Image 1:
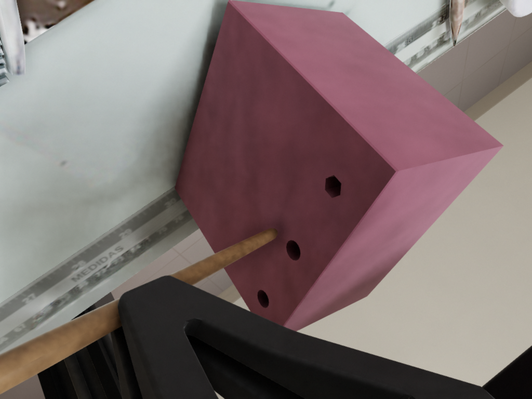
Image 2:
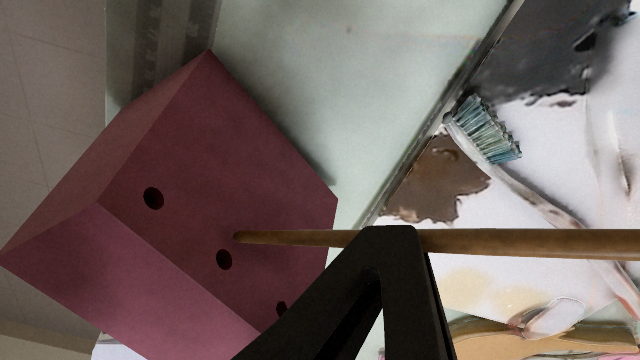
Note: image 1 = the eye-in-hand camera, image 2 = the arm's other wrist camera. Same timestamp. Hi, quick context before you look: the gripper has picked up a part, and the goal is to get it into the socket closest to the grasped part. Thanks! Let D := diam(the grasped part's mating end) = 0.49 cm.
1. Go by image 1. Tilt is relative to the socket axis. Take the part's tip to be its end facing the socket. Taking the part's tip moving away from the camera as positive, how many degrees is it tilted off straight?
16°
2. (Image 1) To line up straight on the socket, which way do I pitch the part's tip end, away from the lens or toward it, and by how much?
Toward the lens, 16°
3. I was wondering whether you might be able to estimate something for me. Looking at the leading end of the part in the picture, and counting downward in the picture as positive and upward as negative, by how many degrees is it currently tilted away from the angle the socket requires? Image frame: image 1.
-7°
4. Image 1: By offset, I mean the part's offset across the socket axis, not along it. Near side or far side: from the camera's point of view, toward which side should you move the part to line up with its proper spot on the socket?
Near side
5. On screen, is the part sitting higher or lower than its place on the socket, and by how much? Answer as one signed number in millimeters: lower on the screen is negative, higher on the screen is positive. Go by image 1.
+7.6 mm
